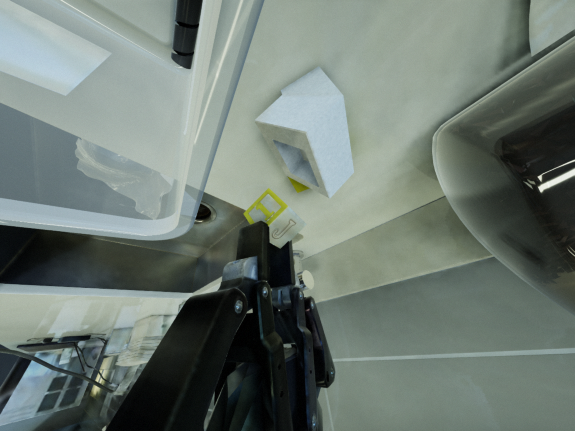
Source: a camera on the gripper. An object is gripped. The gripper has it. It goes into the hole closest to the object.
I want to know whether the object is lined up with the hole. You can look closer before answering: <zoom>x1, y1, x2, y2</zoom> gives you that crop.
<zoom>230, 130, 380, 280</zoom>
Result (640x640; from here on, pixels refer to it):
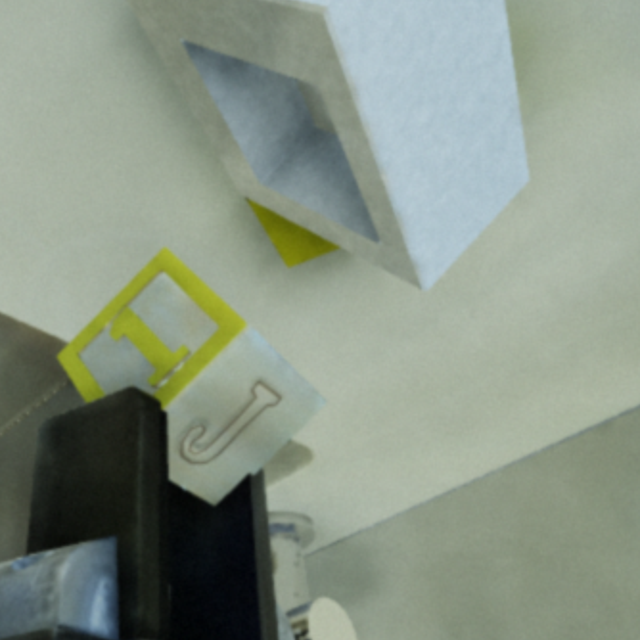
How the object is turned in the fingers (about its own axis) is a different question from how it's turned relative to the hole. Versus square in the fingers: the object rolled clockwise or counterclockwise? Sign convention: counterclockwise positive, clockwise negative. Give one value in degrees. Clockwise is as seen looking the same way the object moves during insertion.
3
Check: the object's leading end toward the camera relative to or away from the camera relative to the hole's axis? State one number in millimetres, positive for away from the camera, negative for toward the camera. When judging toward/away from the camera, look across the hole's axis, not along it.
10
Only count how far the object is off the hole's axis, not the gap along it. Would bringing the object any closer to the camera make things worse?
No
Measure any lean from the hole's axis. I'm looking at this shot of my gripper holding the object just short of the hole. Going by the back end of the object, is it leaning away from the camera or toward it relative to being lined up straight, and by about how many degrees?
Away from the camera, 9°
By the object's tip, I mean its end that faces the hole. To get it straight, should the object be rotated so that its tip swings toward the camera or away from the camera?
Away from the camera
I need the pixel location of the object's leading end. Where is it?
(247, 324)
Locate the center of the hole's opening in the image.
(283, 144)
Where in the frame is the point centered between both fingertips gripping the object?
(158, 441)
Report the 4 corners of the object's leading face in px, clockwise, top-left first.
(164, 245), (246, 321), (328, 402), (248, 327)
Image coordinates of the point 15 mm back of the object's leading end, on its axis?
(191, 382)
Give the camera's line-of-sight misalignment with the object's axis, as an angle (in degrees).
89
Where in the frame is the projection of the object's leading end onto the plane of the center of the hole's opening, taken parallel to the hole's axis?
(338, 229)
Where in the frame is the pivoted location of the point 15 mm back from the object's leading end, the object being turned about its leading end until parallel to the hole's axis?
(191, 383)
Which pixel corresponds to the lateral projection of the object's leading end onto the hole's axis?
(181, 246)
